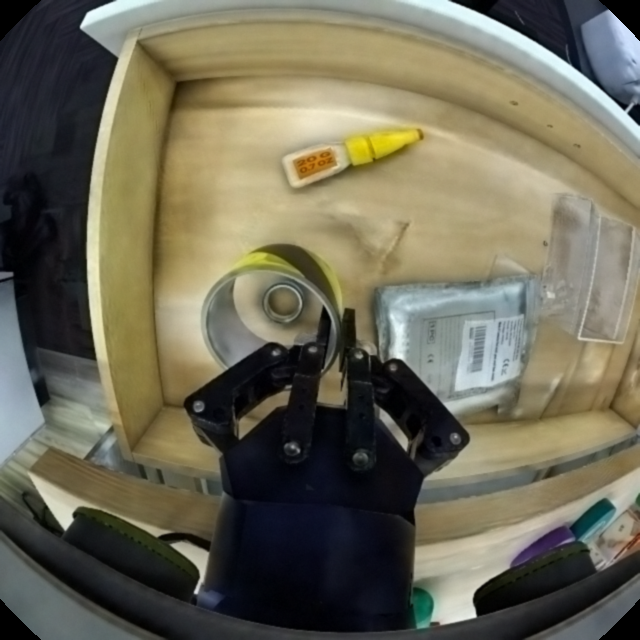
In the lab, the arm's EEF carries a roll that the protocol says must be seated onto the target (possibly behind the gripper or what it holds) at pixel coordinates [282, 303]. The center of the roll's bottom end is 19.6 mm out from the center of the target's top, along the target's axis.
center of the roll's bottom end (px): (283,300)
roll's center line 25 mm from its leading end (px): (276,315)
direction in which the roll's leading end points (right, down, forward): [0.07, -0.46, 0.89]
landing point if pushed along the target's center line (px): (285,295)
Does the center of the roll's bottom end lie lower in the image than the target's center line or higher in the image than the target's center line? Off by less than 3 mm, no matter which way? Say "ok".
higher
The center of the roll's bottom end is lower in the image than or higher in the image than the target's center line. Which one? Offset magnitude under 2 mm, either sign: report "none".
higher
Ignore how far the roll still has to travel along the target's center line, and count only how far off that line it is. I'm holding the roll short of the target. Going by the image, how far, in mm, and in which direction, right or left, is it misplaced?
2 mm, right
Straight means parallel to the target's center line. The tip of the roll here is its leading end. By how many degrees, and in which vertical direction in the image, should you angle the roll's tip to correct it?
11° down
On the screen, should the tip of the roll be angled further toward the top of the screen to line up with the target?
No
